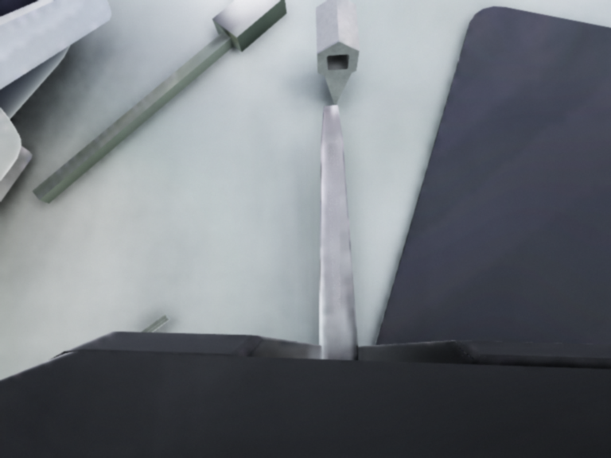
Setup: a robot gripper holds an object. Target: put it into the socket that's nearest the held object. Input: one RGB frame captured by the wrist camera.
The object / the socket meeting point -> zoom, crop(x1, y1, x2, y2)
crop(240, 50, 400, 210)
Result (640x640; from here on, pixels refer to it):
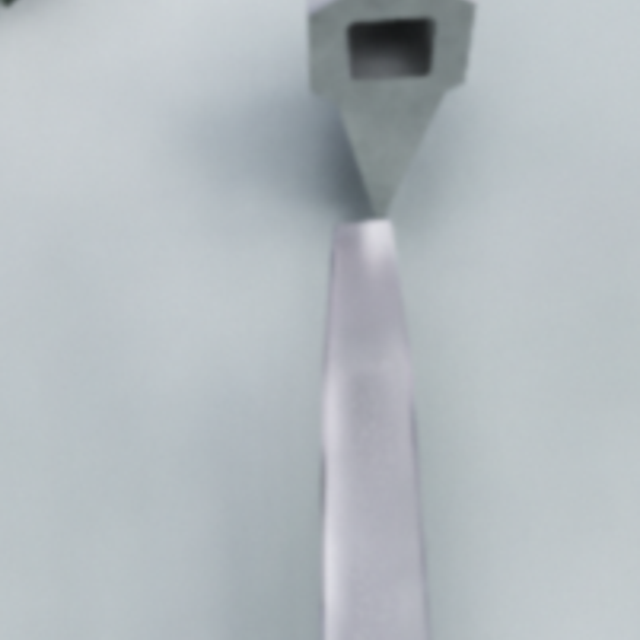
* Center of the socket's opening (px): (389, 50)
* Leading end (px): (363, 236)
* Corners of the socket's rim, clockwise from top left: (346, 22), (436, 16), (430, 76), (345, 81)
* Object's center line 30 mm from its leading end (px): (372, 515)
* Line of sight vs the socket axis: 44°
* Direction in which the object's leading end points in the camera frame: [-0.01, -0.98, 0.21]
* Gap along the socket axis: 22.8 mm
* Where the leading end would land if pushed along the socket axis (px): (355, 53)
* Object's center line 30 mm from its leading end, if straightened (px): (374, 508)

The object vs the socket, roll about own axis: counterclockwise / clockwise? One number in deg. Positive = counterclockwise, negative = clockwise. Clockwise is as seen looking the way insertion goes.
+4

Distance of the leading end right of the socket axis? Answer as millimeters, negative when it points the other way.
-3.6

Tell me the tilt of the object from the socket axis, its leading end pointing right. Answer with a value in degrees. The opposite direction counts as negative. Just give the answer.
0

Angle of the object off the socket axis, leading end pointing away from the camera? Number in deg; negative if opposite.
-3

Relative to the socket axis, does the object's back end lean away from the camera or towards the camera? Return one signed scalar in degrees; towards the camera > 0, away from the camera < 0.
-3

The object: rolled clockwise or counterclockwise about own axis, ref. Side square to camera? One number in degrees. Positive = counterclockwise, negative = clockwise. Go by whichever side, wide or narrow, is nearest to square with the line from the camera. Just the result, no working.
+1
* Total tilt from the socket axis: 3°
